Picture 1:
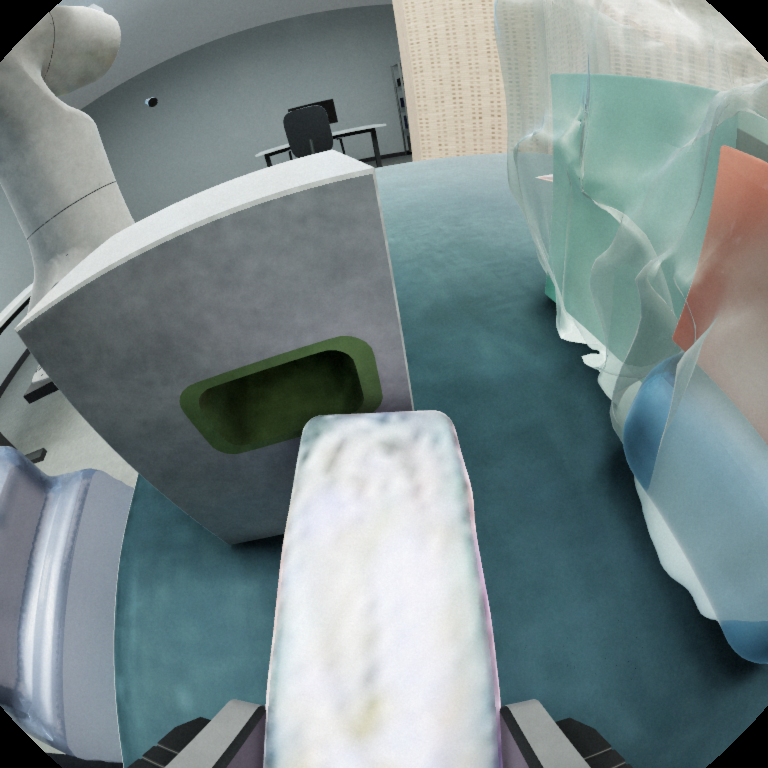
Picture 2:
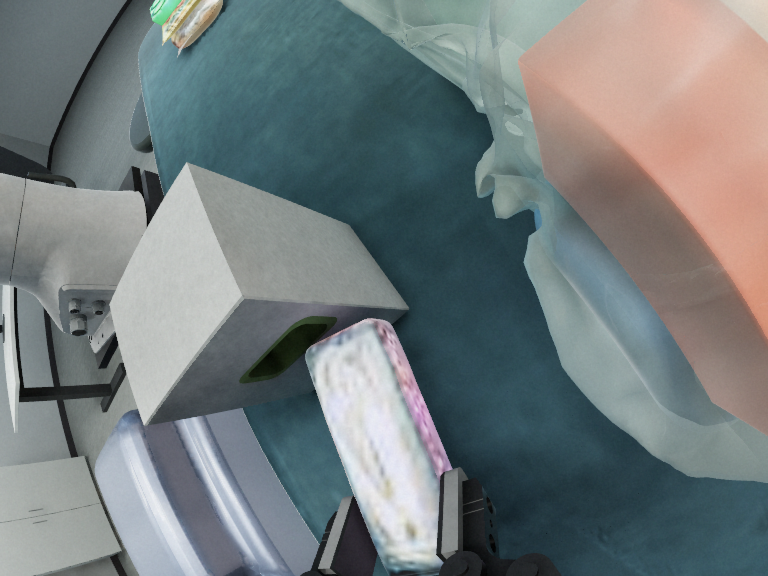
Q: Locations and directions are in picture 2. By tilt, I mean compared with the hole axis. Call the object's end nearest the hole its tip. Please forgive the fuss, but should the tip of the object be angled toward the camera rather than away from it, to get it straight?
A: No
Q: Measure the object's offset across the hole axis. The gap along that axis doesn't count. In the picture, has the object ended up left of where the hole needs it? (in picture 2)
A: No
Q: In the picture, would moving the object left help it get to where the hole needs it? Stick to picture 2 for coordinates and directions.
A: Yes
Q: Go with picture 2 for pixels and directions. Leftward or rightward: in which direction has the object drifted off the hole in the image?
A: Rightward
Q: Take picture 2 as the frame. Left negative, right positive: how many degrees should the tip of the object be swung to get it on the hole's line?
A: -11°
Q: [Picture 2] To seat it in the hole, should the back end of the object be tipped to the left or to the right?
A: right
